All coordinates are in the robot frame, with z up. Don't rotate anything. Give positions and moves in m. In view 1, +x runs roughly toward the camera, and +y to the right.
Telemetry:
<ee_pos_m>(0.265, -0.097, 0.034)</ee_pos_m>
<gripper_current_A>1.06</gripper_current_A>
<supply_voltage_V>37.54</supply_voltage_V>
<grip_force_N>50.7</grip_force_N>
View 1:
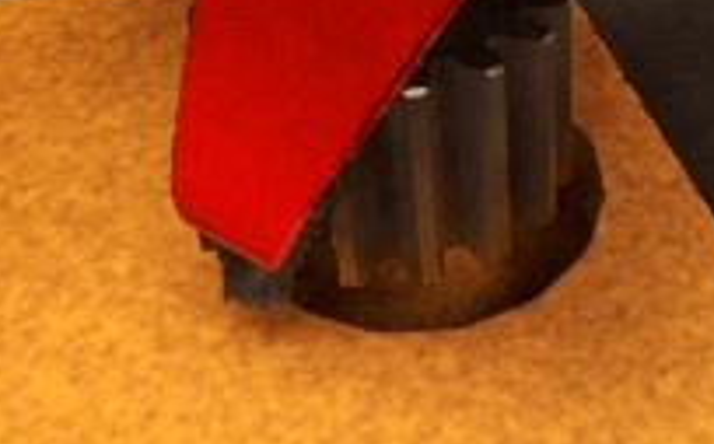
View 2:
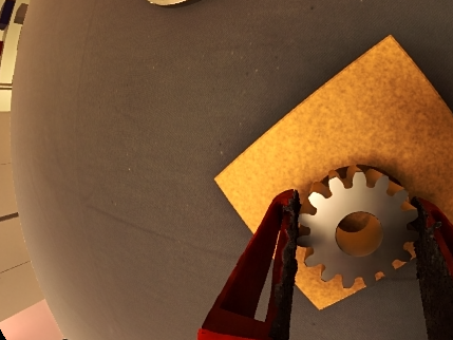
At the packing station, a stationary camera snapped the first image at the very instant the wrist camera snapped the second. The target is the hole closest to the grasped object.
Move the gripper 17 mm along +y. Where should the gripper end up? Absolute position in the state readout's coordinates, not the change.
(0.265, -0.080, 0.034)
